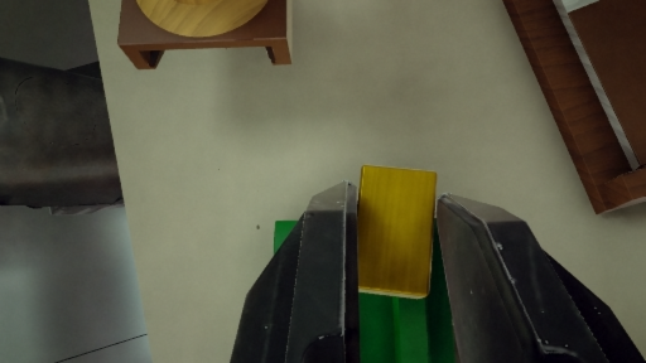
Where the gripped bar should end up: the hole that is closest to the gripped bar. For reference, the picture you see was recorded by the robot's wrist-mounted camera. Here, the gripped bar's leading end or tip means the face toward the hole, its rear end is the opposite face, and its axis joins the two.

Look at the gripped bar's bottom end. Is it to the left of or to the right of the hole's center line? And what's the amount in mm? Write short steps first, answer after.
Leading end at x=390, y=237, hole at x=362, y=312
Gap along the axis ≈ 8.1 mm
Pushed straight in, it lands at x=387, y=243
Its miss has a component of 27.5 px to the right
Scale that way ≈ 4.17 px/mm
Offset = 27.5 / 4.17 = 6.6 mm
=> right, 6.6 mm
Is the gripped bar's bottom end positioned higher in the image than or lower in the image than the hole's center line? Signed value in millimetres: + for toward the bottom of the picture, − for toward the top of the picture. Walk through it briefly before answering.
Leading end at x=390, y=237, hole at x=362, y=312
Gap along the axis ≈ 8.1 mm
Pushed straight in, it lands at x=387, y=243
Its miss has a component of 68.9 px toward the top of the picture
Scale that way ≈ 4.2 px/mm
Offset = 68.9 / 4.2 = 16.4 mm
=> -16.4
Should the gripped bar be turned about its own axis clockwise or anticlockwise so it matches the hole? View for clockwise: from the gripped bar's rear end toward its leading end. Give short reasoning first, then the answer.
Across its leading end, its midline runs from x=355, y=233 to x=425, y=241
Matched to the hole, that would run from x=355, y=238 to x=425, y=237
So it's rolled about 8° clockwise
=> anticlockwise
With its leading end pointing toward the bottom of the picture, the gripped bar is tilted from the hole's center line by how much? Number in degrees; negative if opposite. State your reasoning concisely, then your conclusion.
Leading end at x=390, y=237
10 mm back along its center line: x=393, y=230
If it were straight, that would be at x=393, y=229
The difference has a component of 1.0 px toward the bottom of the picture
At about 4.68 px/mm, that's 1.0 / 4.68 = 0.2 mm
Its rear end leans asin(0.2 / 10) = 1° that way, so its leading end points toward the top of the picture
=> -1
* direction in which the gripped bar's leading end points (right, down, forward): [0.07, 0.25, 0.97]
